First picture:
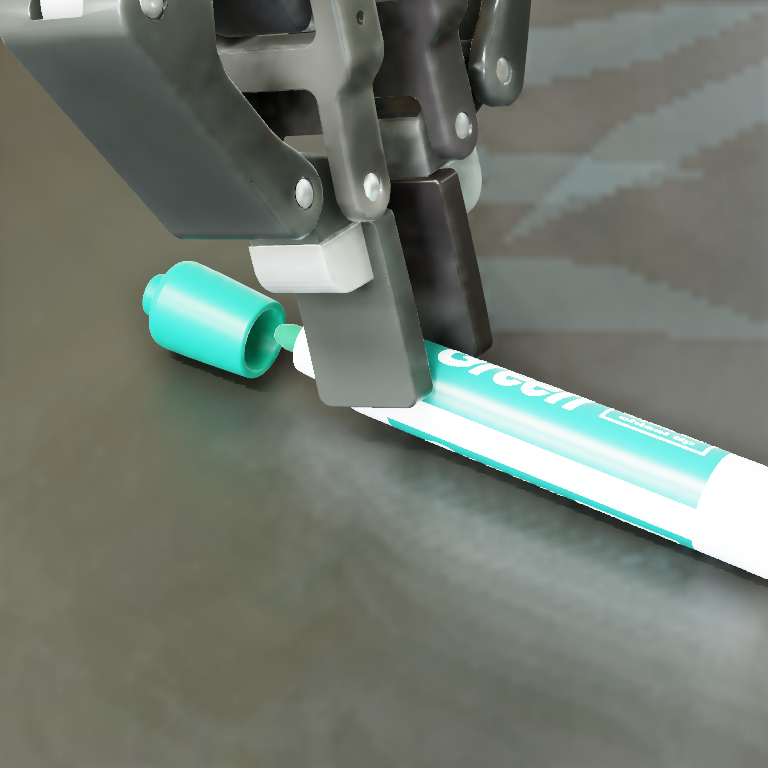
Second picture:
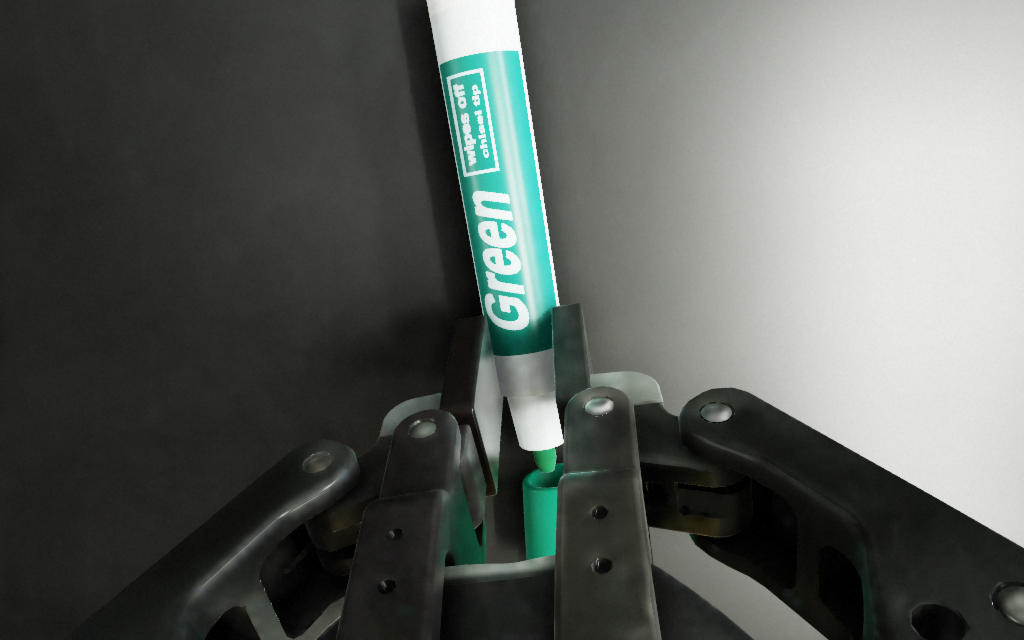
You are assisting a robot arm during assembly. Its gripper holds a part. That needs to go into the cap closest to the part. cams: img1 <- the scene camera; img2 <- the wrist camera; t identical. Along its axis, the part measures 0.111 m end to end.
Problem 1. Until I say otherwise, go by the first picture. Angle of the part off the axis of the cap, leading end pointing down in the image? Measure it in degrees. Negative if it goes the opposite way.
-1
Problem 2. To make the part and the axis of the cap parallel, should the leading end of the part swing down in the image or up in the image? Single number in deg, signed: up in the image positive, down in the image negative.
-1
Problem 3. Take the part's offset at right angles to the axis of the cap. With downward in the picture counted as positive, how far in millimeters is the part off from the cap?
-2 mm
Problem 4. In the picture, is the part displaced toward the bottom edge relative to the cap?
No
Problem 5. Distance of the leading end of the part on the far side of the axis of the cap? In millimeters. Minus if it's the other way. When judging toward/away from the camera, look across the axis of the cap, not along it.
0
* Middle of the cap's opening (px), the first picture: (263, 339)
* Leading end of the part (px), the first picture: (278, 332)
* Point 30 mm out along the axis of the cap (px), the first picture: (393, 388)
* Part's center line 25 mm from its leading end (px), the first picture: (385, 373)
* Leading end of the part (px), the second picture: (547, 471)
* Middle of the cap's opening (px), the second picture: (555, 476)
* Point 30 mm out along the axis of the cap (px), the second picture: (535, 355)
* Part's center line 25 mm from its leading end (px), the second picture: (530, 369)
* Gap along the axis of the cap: 2 mm
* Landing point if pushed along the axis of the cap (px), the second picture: (549, 480)
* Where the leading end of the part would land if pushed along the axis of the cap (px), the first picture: (268, 328)
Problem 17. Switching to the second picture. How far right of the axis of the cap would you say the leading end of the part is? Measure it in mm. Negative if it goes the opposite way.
-2
